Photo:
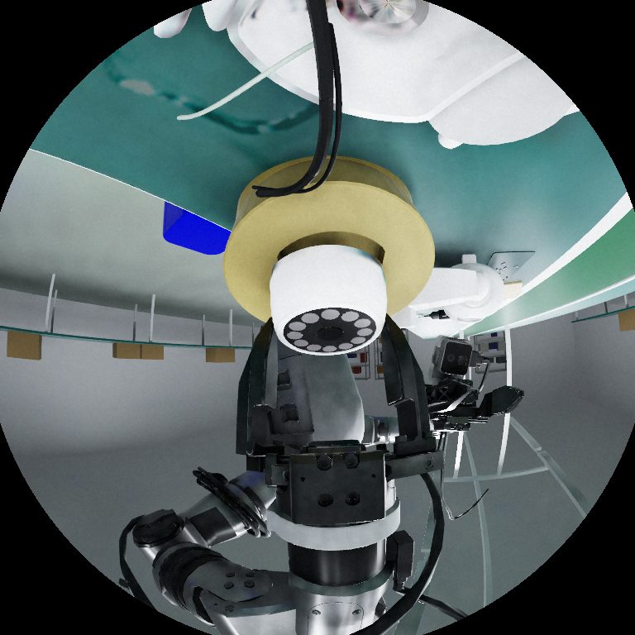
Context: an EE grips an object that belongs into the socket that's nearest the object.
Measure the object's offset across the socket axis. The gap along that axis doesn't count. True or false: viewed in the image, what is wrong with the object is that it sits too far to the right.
False
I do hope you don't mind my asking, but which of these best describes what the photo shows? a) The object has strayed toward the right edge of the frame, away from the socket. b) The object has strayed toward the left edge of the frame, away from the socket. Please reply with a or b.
b
